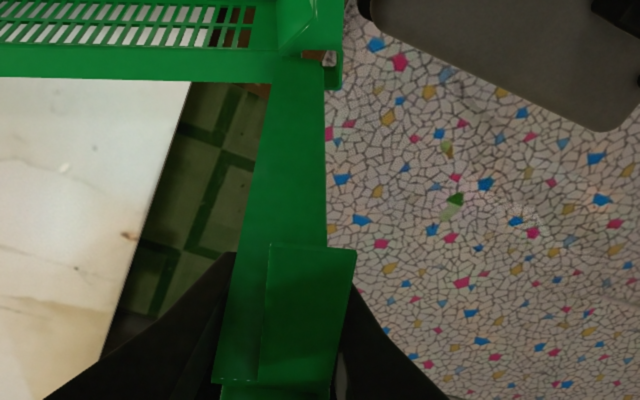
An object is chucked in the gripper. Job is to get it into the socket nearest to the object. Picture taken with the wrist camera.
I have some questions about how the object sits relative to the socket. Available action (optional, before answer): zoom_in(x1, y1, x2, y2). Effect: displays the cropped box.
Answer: zoom_in(240, 10, 370, 140)
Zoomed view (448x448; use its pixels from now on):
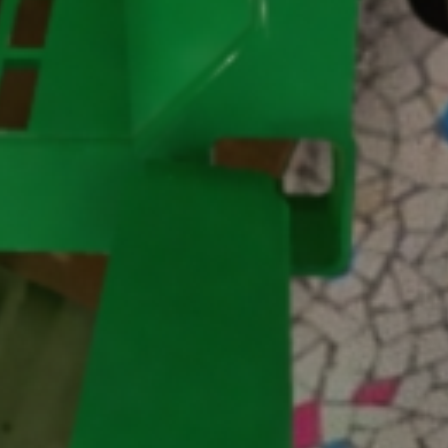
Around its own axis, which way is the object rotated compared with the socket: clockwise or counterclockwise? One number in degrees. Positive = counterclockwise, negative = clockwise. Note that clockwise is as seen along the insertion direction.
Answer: -5
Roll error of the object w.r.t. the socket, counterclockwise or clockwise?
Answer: Clockwise
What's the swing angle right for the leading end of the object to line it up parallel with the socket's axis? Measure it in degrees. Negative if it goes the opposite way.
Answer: -1
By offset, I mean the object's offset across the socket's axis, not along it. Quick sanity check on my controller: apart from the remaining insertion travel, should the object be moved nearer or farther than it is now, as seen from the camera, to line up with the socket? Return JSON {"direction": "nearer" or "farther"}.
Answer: {"direction": "nearer"}
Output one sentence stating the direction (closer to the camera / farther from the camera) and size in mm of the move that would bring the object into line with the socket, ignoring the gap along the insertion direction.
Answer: Move it 2 mm closer to the camera.
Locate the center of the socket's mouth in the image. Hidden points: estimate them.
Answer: [276, 203]
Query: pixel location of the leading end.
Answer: [204, 226]
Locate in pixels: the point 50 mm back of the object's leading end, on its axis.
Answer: [188, 405]
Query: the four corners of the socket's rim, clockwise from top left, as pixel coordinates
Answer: [210, 136], [345, 140], [338, 267], [209, 264]
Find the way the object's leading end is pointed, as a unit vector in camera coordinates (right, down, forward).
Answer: [0.00, -0.55, 0.83]
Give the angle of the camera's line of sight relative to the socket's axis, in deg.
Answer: 20°
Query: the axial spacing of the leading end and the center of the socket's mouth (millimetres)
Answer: 2 mm
